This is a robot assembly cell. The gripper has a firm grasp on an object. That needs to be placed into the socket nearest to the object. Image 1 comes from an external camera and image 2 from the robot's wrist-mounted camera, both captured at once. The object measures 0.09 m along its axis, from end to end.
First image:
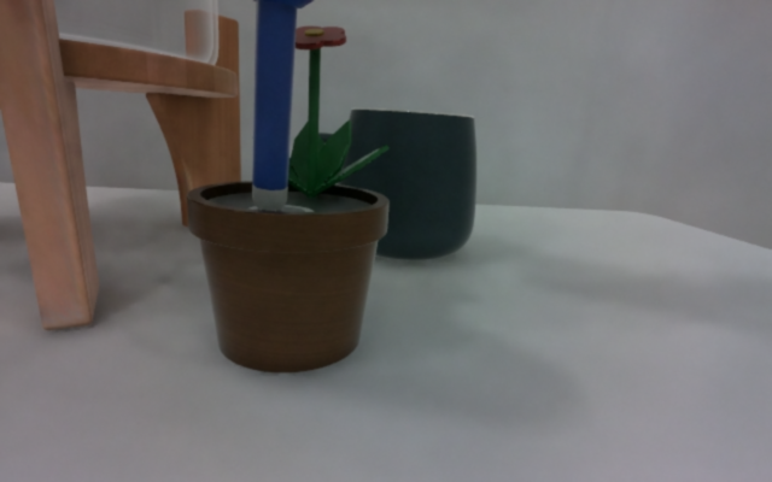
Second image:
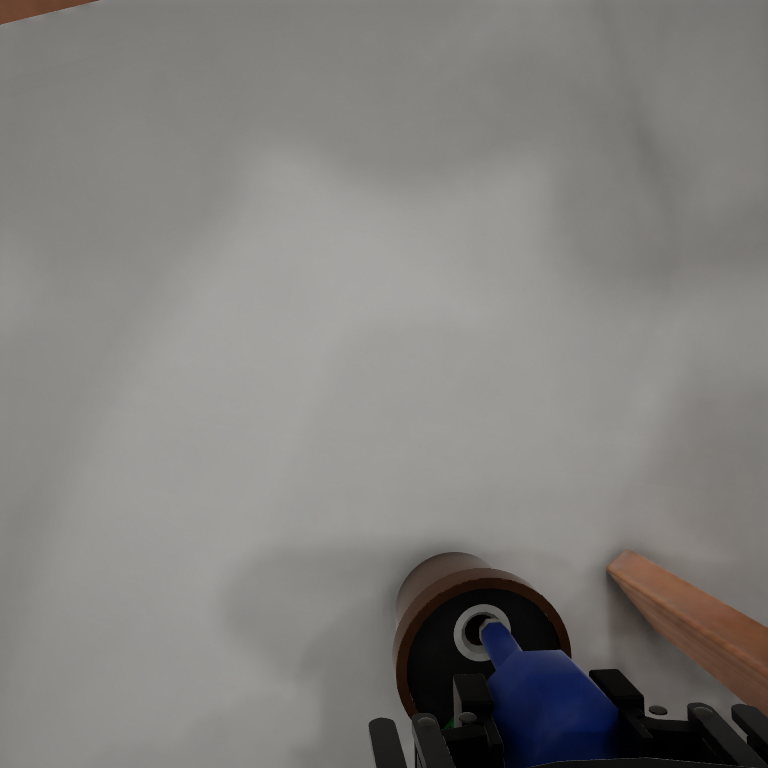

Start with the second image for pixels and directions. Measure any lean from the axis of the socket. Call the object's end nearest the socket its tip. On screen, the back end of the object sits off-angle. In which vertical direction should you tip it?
Down
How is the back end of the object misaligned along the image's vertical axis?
Tilted up
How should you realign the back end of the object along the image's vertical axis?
Tilt it down
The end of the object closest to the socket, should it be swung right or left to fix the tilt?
It should be swung left.
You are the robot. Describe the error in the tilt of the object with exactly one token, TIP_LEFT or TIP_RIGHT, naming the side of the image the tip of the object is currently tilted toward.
TIP_RIGHT
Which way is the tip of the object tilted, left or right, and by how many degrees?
Right, 5 degrees
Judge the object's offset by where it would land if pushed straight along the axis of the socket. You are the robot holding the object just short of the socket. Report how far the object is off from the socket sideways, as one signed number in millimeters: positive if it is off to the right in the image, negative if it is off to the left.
+3 mm
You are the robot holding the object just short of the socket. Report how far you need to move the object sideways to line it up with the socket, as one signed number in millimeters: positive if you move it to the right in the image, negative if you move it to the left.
-3 mm
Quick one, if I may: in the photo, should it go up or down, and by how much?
Down, 2 mm
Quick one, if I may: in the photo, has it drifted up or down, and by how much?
Up, 2 mm
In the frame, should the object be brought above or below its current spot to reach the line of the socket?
Below
